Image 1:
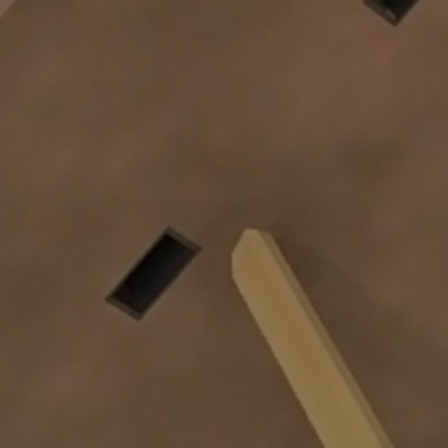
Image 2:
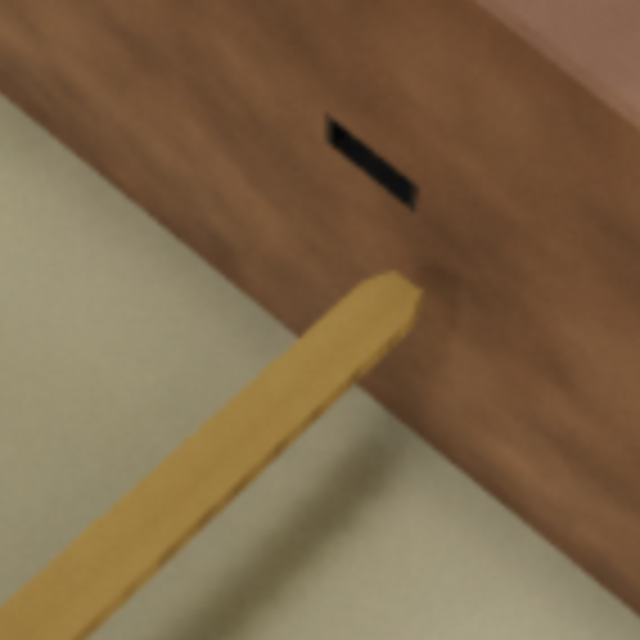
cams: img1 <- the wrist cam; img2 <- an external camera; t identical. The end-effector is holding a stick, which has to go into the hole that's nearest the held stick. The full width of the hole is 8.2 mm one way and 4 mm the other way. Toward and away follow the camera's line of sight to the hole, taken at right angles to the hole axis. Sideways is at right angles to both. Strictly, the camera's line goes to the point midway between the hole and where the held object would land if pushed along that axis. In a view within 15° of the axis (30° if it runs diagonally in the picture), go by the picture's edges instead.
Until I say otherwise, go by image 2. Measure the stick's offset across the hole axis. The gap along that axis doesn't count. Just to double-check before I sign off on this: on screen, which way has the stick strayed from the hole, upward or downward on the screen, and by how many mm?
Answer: Downward, 9.1 mm
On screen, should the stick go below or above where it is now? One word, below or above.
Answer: above
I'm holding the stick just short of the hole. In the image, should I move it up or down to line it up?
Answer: up
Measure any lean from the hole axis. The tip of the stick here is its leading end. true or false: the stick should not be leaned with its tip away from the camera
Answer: false
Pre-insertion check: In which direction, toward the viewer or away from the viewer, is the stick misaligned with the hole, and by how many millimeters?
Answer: Toward the viewer, 0.7 mm
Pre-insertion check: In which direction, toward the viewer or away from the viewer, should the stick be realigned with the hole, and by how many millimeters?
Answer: Away from the viewer, 0.7 mm
